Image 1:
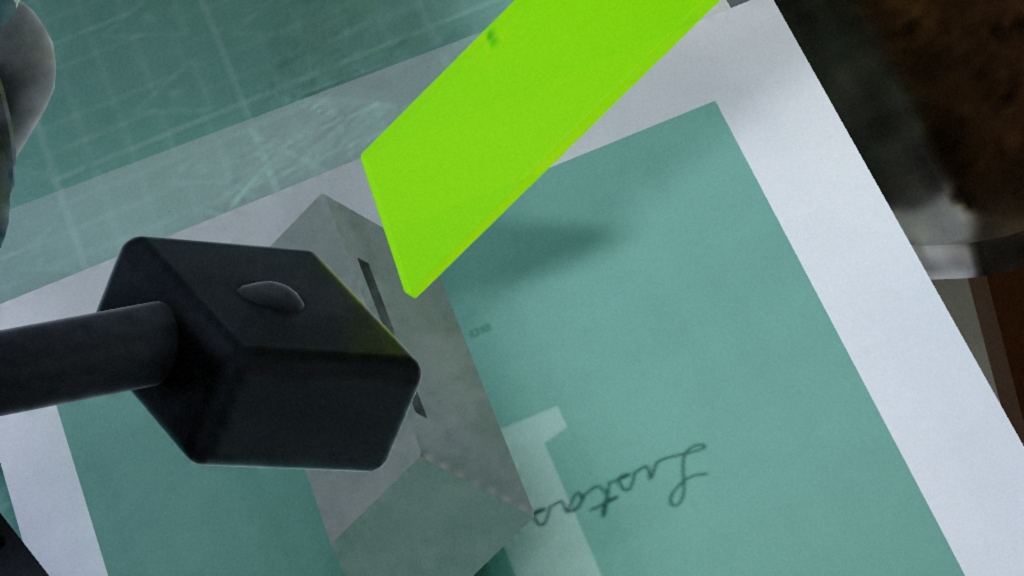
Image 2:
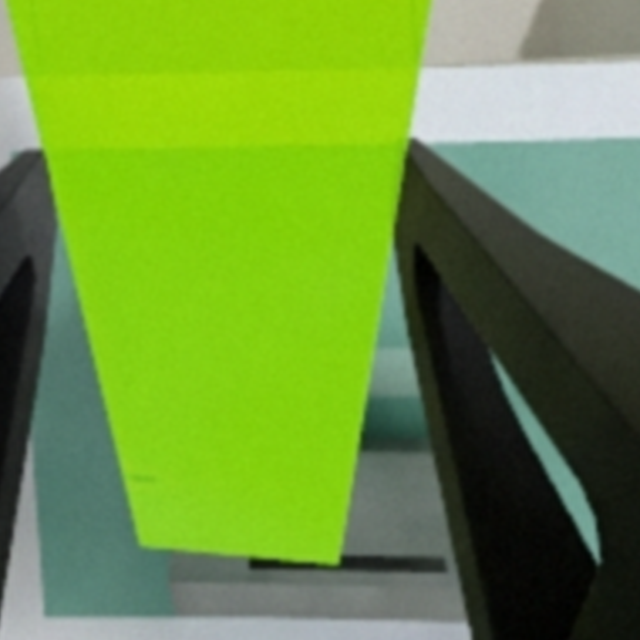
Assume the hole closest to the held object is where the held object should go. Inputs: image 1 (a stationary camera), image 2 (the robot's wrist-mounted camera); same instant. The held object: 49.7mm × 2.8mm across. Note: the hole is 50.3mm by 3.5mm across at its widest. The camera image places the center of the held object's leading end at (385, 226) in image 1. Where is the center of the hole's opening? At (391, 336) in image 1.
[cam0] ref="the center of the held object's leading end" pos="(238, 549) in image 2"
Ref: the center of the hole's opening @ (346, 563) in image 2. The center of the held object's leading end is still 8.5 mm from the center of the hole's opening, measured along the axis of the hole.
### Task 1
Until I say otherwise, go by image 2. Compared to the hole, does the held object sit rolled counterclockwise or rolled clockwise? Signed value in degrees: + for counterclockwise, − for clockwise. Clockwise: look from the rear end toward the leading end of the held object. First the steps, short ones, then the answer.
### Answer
Across its leading end, its midline runs from (142, 540) to (336, 559)
Matched to the hole, that would run from (141, 547) to (336, 551)
So it's rolled about 4° clockwise
Answer: -4
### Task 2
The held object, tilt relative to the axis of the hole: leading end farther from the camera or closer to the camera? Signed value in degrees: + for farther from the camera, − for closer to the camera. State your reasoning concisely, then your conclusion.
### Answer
Leading end at (238, 549)
50 mm back along its center line: (234, 461)
If it were straight, that would be at (234, 465)
The difference has a component of 3.9 px farther from the camera
At about 4.95 px/mm, that's 3.9 / 4.95 = 0.8 mm
Its rear end leans asin(0.8 / 50) = 1° that way, so its leading end points closer to the camera
Answer: -1
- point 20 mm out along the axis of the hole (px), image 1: (455, 271)
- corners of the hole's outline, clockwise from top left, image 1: (356, 256), (368, 263), (427, 418), (415, 412)
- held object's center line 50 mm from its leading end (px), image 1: (546, 66)
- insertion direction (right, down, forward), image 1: [-0.67, 0.67, 0.33]
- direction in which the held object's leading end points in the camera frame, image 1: [-0.68, 0.66, 0.32]
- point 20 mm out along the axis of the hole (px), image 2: (352, 534)
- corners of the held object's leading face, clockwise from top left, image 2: (143, 534), (336, 552), (337, 565), (141, 546)
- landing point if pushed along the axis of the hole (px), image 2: (239, 561)
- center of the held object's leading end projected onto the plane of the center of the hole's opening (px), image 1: (359, 253)
